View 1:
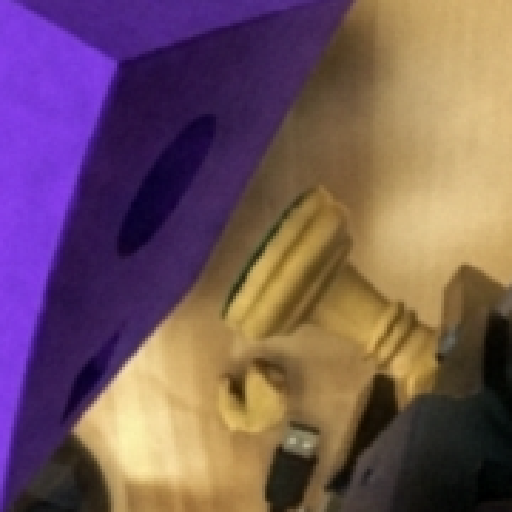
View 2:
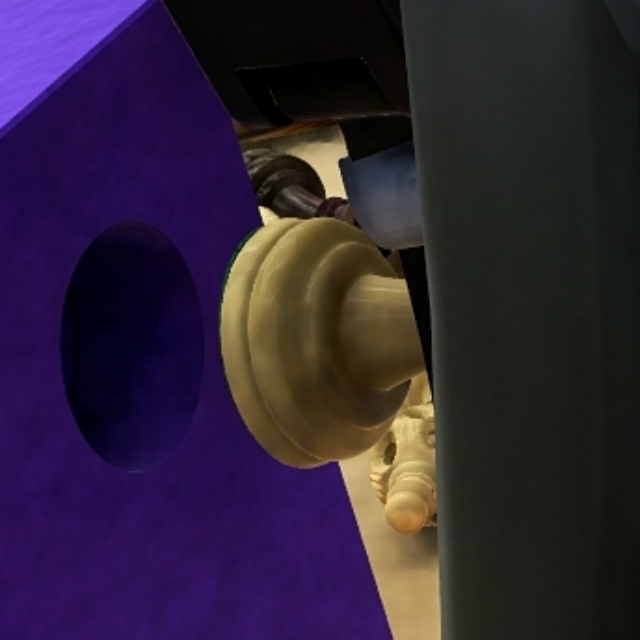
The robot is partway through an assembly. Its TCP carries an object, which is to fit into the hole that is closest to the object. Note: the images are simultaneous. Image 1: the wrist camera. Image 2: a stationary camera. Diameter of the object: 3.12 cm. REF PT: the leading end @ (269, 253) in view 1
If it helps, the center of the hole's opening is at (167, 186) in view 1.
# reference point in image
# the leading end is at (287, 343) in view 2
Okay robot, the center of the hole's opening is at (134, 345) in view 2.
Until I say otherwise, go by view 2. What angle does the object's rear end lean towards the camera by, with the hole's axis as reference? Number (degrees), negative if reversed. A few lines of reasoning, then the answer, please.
Leading end at (287, 343)
10 mm back along its center line: (355, 335)
If it were straight, that would be at (356, 342)
The difference has a component of 0.7 px towards the camera
At about 4.34 px/mm, that's 0.7 / 4.34 = 0.2 mm
Its rear end leans asin(0.2 / 10) = 1° that way, so its leading end points away from the camera
Answer: 1
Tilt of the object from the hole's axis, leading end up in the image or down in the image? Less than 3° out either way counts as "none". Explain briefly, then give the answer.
Leading end at (287, 343)
10 mm back along its center line: (355, 335)
If it were straight, that would be at (356, 342)
The difference has a component of 7.0 px up in the image
At about 8.15 px/mm, that's 7.0 / 8.15 = 0.9 mm
Its rear end leans asin(0.9 / 10) = 5° that way, so its leading end points down in the image
Answer: Down
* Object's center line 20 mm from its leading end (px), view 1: (358, 315)
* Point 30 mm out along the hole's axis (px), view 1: (300, 273)
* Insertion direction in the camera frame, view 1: [-0.83, -0.55, -0.09]
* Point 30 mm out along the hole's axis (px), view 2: (334, 341)
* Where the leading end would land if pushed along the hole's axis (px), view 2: (134, 347)
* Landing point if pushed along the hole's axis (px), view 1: (167, 186)
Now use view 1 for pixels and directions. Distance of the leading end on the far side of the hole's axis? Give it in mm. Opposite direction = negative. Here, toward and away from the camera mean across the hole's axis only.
0.2
